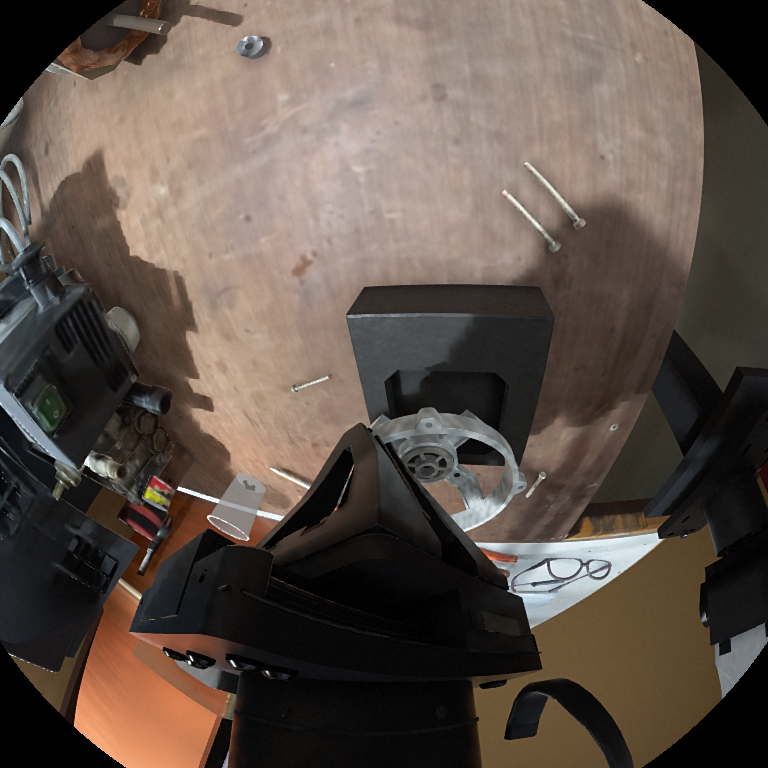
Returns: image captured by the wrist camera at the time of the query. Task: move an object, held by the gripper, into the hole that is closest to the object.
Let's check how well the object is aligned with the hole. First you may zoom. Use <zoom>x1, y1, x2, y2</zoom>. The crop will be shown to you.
<zoom>290, 340, 580, 630</zoom>
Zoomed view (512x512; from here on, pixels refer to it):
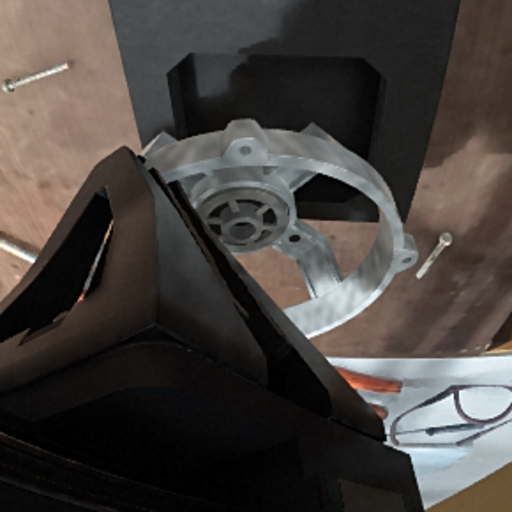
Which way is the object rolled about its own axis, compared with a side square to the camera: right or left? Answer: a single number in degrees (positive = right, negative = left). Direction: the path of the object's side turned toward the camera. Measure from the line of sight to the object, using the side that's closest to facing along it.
+3
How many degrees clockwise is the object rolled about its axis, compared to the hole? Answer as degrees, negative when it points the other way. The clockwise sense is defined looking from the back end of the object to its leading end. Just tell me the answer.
+1
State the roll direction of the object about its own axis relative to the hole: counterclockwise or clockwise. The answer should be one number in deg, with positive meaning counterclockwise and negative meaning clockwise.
-1
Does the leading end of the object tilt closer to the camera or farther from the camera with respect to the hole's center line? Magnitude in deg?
farther, 7 degrees
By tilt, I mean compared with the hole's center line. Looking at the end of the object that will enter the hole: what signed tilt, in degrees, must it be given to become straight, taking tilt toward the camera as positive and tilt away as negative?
7°
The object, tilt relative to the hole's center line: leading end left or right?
left
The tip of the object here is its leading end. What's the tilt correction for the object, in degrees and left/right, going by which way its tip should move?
10° right
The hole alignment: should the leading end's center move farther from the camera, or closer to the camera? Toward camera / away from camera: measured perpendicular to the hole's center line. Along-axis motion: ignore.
closer
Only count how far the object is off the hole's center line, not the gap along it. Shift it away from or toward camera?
Toward
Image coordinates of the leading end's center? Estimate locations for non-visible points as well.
(239,199)
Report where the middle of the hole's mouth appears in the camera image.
(275,136)
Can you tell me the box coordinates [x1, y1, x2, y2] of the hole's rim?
[162, 52, 390, 204]
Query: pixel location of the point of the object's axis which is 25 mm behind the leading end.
(244,263)
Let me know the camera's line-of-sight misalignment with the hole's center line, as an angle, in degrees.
46 degrees
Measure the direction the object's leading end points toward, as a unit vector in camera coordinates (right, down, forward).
[0.04, -0.56, 0.83]
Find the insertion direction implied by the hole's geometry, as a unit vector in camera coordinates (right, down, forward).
[0.21, -0.64, 0.74]
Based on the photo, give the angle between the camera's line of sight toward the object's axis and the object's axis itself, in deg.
46 degrees
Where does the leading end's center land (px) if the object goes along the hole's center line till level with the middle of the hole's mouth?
(248,142)
